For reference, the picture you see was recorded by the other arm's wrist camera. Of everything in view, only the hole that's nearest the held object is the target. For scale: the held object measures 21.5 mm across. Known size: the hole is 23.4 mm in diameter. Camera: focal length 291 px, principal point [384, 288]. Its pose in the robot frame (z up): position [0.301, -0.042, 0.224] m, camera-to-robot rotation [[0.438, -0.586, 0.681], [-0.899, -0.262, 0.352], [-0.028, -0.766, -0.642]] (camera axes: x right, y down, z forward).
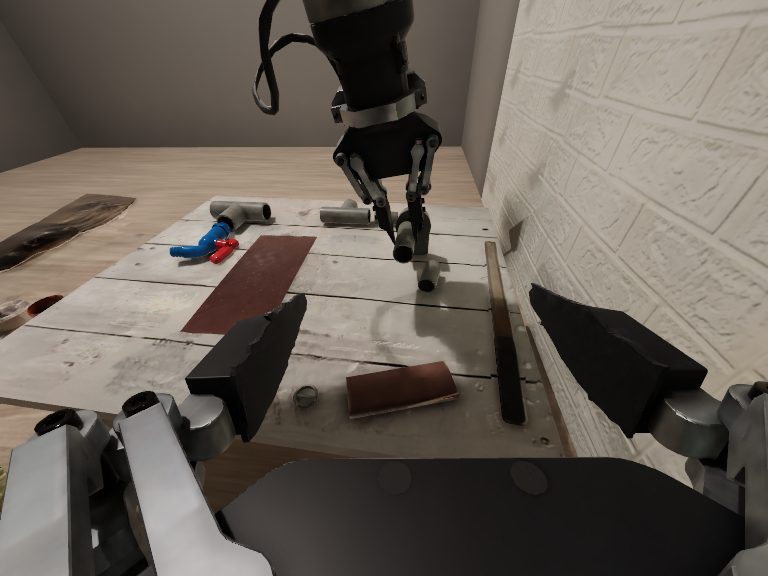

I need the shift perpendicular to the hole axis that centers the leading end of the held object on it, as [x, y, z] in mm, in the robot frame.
[3.2, -6.8, 2.6]
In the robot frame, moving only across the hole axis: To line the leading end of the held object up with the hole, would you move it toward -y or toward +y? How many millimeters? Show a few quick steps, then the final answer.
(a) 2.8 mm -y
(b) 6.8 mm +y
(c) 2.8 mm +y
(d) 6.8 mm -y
Move to the right ≈ 7.5 mm, along [0.33, -0.94, 0.01]
Move toward the bottom of the picture ≈ -2.7 mm, along [-0.27, -0.10, -0.96]
y: 7.5 × -0.94 + -2.7 × -0.1 = -6.8 mm
So: d
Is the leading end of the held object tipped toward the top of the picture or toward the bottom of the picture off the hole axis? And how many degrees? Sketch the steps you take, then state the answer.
Leading end at [406, 229]
50 mm back along its center line: [404, 244]
If it were straight, that would be at [404, 239]
The difference has a component of 5.5 px toward the bottom of the picture
At about 0.89 px/mm, that's 5.5 / 0.89 = 6.2 mm
Its tail end leans asin(6.2 / 50) = 7° that way, so its leading end points toward the top of the picture
So: 7° up
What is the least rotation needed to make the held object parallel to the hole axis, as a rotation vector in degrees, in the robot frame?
[-2, 7, 0]
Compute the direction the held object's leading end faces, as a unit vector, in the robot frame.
[0.93, 0.33, -0.17]
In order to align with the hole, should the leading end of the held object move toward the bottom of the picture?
No
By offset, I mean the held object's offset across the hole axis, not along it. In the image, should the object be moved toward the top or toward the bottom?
Top
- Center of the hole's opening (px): [413, 227]
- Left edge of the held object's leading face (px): [398, 229]
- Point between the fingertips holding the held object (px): [406, 246]
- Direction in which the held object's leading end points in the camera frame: [0.12, -0.50, 0.86]
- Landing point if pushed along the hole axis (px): [407, 229]
